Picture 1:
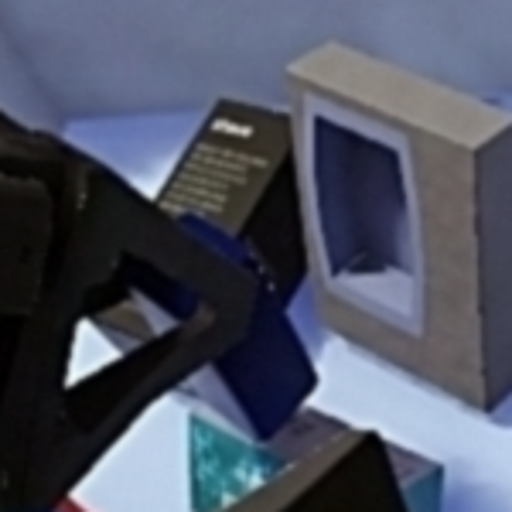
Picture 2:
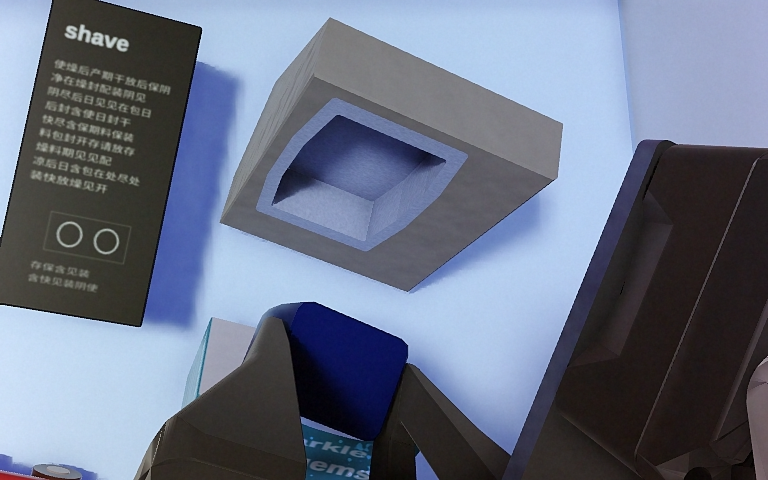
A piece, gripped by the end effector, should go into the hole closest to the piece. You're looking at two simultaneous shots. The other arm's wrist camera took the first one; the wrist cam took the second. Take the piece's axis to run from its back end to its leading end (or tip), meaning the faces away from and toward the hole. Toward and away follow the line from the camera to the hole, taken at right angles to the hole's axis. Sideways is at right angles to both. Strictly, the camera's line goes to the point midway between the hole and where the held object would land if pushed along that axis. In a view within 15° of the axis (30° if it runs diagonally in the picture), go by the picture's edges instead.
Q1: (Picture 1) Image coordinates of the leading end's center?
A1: (256, 296)
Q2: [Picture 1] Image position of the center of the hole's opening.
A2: (362, 218)
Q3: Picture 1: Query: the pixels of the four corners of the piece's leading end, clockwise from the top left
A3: (183, 204), (258, 252), (329, 383), (255, 334)
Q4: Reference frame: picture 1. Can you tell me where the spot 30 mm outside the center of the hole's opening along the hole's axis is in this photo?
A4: (284, 276)
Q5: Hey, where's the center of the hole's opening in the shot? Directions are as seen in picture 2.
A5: (352, 185)
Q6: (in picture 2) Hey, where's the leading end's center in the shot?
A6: (331, 325)
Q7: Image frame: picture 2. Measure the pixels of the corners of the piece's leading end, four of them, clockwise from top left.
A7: (258, 309), (297, 293), (419, 345), (357, 350)
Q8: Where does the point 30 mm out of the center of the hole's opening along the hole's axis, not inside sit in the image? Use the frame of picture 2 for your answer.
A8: (328, 283)
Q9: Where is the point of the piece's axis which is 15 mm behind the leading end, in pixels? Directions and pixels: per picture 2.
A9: (308, 383)
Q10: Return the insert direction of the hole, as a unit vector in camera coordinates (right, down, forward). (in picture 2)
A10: [0.18, -0.86, 0.48]
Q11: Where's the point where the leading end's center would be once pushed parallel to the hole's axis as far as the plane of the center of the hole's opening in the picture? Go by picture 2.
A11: (363, 184)
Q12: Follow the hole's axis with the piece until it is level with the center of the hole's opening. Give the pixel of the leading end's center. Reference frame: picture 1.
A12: (368, 214)
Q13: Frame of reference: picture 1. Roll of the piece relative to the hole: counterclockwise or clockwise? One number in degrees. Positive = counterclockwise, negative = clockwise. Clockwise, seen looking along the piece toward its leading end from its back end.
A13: 2
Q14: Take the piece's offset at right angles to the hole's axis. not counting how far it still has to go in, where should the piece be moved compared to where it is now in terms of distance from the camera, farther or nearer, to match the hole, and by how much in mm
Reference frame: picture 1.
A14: farther, 3.4 mm
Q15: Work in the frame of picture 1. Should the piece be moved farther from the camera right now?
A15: Yes
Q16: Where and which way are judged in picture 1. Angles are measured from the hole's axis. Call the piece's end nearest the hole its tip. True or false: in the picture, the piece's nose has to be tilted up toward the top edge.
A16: False
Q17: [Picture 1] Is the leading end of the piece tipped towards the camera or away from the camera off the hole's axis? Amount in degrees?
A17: 14 deg towards
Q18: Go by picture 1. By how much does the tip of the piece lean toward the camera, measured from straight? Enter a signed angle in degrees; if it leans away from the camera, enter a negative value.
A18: 14°
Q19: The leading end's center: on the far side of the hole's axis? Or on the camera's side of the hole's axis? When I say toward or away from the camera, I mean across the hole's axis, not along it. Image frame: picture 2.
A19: camera's side
